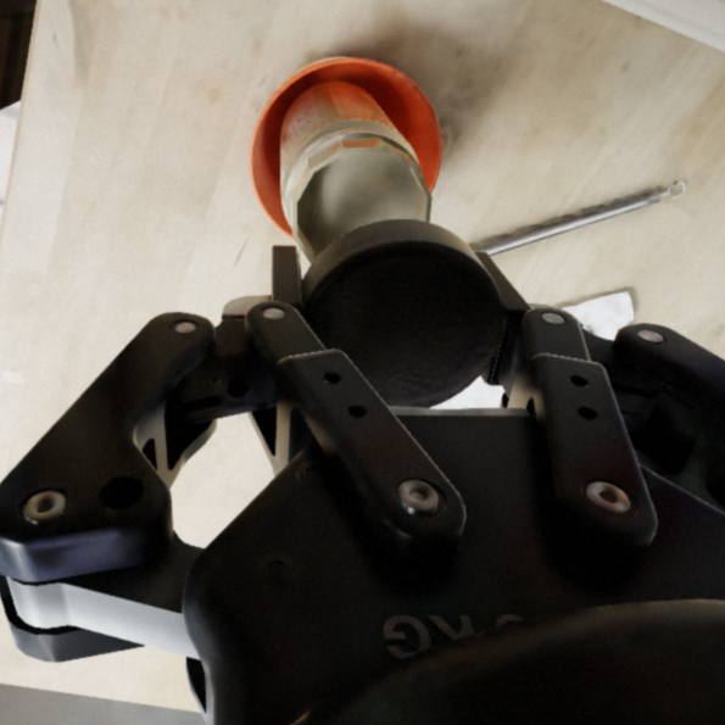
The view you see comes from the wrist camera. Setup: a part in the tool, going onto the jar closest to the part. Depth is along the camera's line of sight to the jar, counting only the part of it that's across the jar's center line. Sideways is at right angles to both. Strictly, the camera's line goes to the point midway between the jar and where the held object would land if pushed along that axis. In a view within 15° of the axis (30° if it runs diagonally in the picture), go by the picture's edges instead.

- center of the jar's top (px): [361, 216]
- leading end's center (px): [390, 306]
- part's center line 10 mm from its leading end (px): [397, 326]
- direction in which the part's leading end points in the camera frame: [-0.03, -0.50, 0.86]
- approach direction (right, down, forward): [-0.04, -0.50, 0.87]
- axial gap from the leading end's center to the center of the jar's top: 35.7 mm
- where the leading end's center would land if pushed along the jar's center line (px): [368, 250]
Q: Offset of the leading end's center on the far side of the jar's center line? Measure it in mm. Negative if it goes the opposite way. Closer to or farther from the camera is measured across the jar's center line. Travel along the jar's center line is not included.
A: 11.2
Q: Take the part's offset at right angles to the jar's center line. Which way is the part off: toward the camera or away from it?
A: Away from the camera, 11.2 mm.
